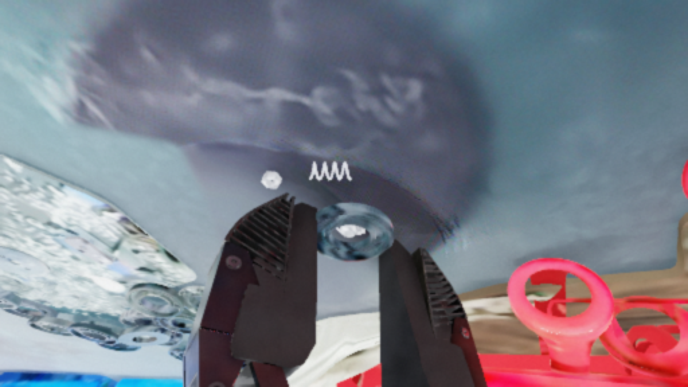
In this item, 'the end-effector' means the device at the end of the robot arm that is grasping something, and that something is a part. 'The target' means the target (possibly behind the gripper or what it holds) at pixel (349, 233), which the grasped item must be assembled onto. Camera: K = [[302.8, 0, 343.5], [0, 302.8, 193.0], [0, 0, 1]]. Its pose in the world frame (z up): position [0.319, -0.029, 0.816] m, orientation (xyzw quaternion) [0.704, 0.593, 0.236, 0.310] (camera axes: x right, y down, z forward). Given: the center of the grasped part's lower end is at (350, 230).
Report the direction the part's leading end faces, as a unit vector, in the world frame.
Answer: [-0.01, 0.00, -1.00]
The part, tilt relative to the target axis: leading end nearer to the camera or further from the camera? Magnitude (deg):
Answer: 1° nearer
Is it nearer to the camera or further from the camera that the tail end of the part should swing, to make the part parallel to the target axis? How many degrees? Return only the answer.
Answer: 1° nearer
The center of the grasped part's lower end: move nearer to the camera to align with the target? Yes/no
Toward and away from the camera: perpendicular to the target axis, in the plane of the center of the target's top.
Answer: No
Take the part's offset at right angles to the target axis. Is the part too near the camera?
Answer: Yes
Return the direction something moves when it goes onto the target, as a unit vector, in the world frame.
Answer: [0.00, 0.00, -1.00]
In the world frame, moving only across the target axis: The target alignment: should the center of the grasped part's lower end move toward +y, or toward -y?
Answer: -y
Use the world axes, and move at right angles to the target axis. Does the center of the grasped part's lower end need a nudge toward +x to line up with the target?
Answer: Yes
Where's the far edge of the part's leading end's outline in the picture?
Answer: (349, 253)
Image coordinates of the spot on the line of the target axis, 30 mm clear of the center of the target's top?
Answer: (347, 280)
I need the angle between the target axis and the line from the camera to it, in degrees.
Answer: 53
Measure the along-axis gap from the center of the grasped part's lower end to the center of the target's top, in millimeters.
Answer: 3
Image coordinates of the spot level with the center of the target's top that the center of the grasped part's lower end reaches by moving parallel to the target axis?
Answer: (350, 226)
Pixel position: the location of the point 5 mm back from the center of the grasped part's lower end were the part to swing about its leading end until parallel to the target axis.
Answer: (350, 237)
